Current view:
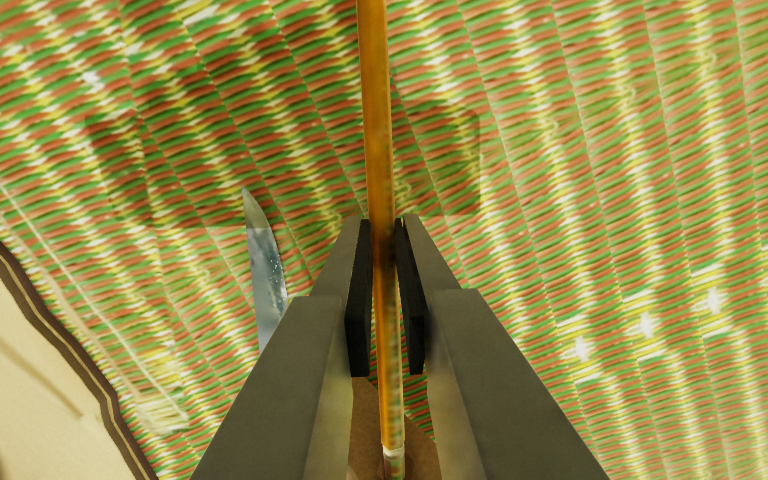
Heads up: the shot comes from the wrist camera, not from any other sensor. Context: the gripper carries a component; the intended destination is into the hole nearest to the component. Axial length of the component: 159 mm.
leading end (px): (395, 476)
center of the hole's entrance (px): (395, 467)
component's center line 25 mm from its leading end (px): (391, 410)
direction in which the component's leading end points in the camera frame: [0.05, 0.99, 0.16]
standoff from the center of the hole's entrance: 1.8 mm
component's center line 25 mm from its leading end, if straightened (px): (392, 414)

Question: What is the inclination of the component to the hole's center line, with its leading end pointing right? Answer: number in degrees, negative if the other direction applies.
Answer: 0.2

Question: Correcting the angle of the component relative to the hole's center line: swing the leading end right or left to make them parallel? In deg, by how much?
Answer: 0.2° left

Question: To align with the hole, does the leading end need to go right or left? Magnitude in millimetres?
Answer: 0.4 mm right

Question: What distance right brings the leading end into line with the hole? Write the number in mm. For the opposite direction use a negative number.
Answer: 0.4

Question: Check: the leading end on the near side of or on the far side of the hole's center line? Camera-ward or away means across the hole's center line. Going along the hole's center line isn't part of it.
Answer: near side

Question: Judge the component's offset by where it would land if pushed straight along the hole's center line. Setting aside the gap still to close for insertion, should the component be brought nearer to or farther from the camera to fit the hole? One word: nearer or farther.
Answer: farther

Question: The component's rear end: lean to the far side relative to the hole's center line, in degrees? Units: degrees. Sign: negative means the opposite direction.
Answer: 3.1

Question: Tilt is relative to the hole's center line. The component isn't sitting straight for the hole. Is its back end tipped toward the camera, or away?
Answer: Away
